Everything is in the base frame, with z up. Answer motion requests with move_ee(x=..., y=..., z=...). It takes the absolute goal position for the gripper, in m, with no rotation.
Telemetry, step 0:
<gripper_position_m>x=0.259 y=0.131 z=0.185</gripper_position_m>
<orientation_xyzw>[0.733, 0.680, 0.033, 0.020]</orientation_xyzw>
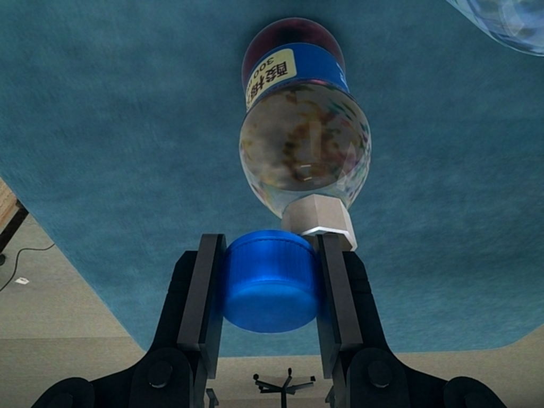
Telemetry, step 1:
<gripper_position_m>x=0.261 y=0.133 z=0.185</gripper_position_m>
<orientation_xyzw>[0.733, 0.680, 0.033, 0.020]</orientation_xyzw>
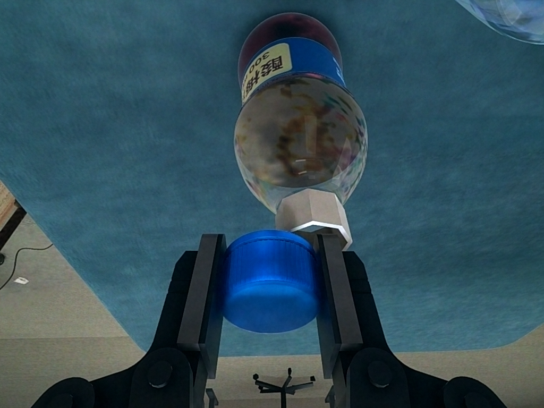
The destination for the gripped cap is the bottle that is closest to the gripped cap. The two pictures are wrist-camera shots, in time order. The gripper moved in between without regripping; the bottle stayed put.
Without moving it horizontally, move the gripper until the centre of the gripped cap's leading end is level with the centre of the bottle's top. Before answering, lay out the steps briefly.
Now at x=0.261 y=0.133 z=0.185
Move by x=0.000 y=0.000 z=-0.004
x: 0.261 + 0.000 = 0.261
y: 0.133 + 0.000 = 0.133
z: 0.185 - 0.004 = 0.181
So: move_ee(x=0.261, y=0.133, z=0.181)

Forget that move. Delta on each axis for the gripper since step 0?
x=0.002 y=0.002 z=0.000

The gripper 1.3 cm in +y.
move_ee(x=0.261, y=0.146, z=0.185)
